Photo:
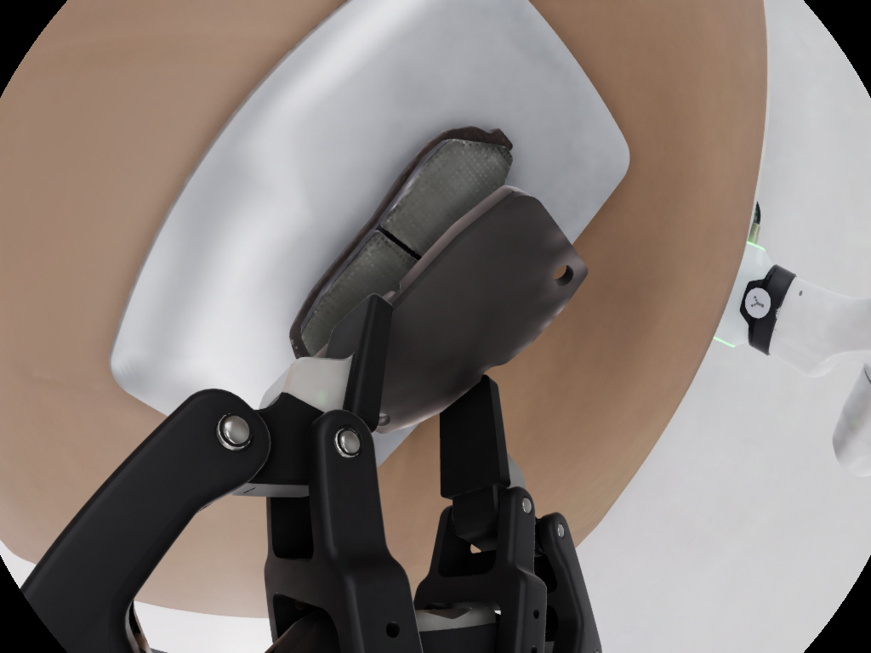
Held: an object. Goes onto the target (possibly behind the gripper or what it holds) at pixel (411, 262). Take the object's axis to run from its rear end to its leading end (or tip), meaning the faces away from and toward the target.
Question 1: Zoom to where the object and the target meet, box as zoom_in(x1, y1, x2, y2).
zoom_in(250, 50, 730, 530)
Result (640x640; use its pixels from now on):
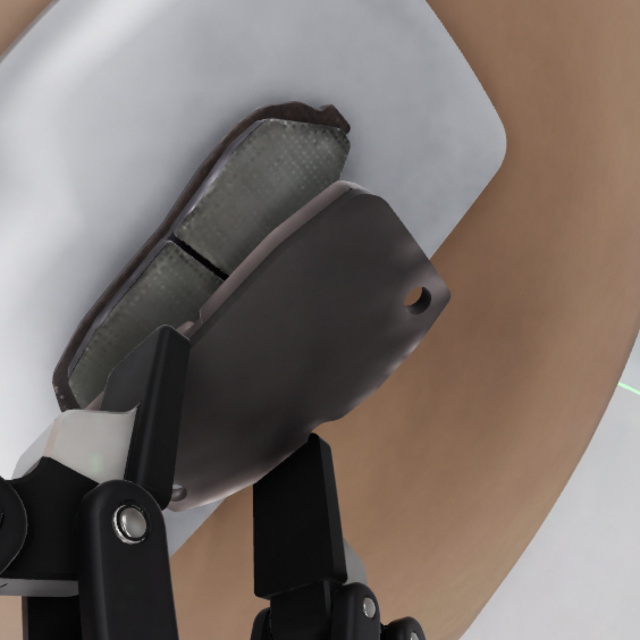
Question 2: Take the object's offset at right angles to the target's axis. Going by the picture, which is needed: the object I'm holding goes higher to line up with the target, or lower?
higher
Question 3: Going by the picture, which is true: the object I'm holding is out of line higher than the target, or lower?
lower
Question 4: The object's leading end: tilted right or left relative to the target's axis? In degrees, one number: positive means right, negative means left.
11
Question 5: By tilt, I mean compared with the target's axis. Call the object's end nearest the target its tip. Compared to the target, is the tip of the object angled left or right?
Right.
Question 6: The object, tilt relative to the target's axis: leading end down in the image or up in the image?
up
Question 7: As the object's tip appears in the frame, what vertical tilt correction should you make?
Tip tilted down
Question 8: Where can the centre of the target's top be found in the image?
(215, 284)
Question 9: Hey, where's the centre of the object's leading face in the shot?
(231, 337)
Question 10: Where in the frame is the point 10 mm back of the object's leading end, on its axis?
(237, 360)
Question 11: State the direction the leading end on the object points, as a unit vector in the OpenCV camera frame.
[-0.15, -0.55, 0.82]
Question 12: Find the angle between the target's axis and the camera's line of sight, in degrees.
22 degrees
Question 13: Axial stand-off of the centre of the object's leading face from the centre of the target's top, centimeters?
1.15 cm
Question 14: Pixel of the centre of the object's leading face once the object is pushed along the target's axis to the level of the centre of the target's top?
(217, 321)
